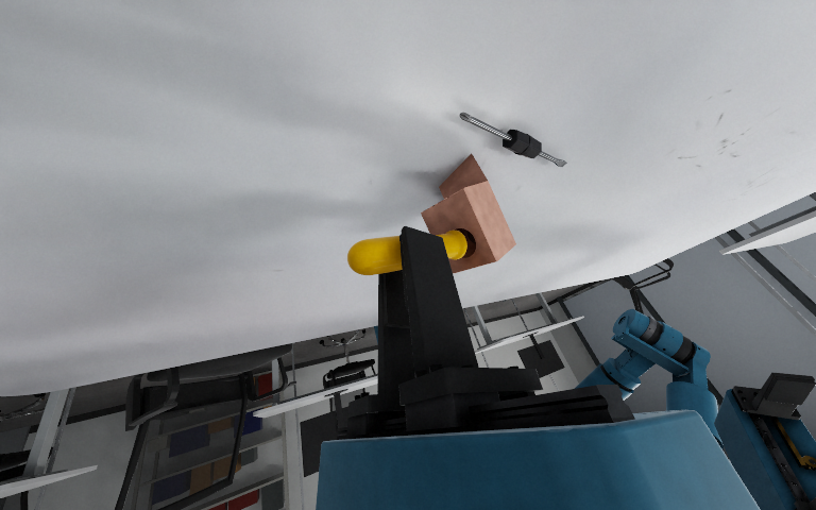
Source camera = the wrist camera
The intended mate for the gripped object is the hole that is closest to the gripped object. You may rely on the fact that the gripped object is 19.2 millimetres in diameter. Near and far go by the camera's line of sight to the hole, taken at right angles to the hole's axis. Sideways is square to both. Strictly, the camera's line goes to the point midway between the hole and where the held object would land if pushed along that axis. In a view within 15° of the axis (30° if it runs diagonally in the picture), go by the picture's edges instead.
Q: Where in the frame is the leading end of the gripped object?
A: [456, 244]
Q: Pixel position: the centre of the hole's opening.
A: [461, 243]
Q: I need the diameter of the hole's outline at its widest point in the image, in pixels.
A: 31 px
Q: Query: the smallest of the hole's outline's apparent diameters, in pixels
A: 26 px
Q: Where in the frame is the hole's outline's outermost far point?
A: [450, 249]
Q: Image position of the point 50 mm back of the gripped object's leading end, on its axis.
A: [395, 253]
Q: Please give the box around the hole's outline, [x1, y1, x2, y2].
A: [448, 228, 476, 258]
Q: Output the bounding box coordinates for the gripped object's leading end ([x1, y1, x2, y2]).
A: [444, 230, 468, 259]
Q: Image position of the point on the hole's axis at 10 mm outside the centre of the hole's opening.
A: [453, 248]
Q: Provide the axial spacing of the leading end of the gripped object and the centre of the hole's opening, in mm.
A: 3 mm
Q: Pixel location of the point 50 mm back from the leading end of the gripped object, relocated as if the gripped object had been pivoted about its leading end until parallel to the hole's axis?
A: [407, 273]
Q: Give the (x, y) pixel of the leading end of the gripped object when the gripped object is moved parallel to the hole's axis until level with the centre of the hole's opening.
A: [458, 243]
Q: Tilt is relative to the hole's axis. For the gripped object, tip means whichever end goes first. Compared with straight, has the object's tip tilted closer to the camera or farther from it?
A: Closer to the camera.
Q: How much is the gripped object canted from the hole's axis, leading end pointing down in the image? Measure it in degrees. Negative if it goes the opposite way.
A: 14
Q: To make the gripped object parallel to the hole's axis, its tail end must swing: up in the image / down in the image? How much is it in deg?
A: Down, 14°
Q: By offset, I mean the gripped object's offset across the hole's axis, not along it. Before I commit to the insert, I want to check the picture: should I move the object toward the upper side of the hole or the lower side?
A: Move it toward the lower side in the picture.
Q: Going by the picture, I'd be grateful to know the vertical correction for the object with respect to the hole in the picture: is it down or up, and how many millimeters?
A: Down, 1 mm
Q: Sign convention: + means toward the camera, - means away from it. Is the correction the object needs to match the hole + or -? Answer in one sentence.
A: The correction is +.
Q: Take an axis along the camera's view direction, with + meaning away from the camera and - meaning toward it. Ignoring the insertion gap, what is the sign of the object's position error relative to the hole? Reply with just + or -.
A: +
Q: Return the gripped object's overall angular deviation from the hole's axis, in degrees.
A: 14°
